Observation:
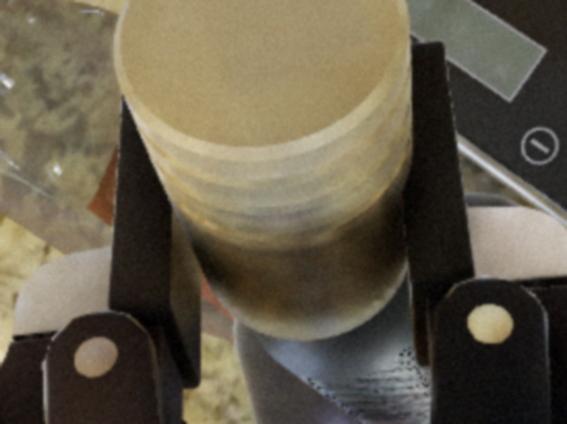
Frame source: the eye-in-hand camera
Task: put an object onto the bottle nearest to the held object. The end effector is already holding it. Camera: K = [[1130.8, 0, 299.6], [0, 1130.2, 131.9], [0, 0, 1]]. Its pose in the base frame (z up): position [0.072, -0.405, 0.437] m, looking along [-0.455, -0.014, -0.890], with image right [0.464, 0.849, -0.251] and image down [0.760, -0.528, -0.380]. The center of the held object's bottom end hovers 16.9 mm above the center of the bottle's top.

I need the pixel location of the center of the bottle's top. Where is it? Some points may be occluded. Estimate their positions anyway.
x=335, y=286

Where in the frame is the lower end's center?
x=306, y=240

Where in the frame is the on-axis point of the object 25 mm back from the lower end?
x=286, y=152

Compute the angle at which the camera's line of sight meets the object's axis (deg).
26

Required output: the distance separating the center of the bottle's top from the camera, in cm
17.6 cm

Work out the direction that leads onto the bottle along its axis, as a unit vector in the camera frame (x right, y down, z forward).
[0.25, 0.38, 0.89]

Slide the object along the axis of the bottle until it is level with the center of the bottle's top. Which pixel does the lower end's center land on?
x=332, y=272

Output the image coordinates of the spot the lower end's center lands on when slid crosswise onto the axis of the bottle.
x=308, y=255

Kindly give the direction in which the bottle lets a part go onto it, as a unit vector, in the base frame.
[0.00, 0.00, -1.00]

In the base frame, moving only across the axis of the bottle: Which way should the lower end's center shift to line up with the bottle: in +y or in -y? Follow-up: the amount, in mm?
0.8 mm -y

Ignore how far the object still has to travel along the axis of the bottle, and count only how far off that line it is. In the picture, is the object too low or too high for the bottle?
It's too high in the picture.

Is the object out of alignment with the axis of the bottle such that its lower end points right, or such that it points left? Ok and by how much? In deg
9° left

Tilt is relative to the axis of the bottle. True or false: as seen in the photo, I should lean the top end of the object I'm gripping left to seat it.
True

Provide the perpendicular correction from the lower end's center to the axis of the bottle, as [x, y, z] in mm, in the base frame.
[2.1, -0.8, 0.0]

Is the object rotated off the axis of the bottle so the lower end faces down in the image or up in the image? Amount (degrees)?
8° down

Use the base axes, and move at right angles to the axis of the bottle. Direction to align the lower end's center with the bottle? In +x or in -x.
+x
